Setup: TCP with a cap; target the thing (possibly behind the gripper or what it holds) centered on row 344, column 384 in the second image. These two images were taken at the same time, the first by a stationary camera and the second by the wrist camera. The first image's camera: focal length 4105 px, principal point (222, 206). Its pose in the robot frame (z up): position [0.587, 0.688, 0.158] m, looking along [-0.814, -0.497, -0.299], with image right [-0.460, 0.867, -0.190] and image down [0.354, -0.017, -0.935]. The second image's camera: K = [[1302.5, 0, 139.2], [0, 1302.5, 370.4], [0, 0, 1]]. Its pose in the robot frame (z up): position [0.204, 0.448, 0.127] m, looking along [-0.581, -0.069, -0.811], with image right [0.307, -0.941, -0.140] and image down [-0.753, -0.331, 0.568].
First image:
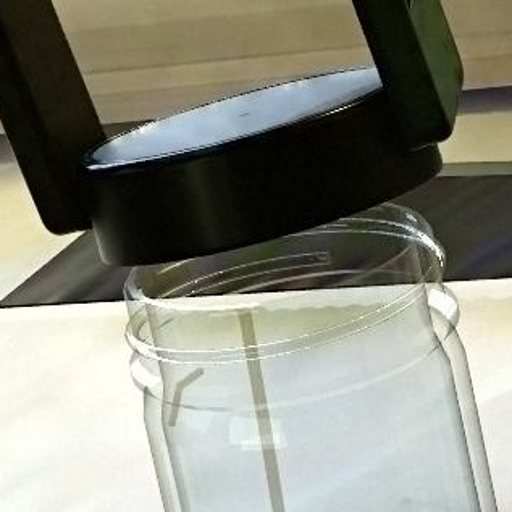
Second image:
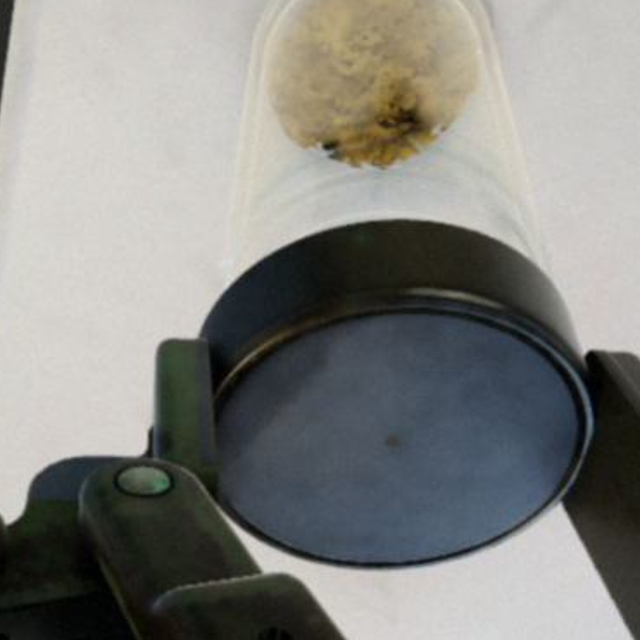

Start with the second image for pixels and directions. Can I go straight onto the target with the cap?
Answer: No. Swing the cap's back end 5° left and 8° towards the camera, pivoting on its leading end. Then slide it straight on.
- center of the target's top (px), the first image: (276, 251)
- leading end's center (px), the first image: (272, 212)
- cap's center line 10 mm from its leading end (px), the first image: (253, 144)
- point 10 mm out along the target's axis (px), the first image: (263, 185)
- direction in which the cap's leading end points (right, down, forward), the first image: [0.27, 0.95, 0.15]
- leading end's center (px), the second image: (380, 370)
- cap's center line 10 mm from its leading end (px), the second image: (388, 424)
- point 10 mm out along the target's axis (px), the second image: (385, 387)
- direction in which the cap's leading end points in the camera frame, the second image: [0.03, -0.68, 0.73]
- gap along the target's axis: 6 mm
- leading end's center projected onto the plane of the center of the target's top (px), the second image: (380, 346)
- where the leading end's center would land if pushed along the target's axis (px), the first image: (280, 250)
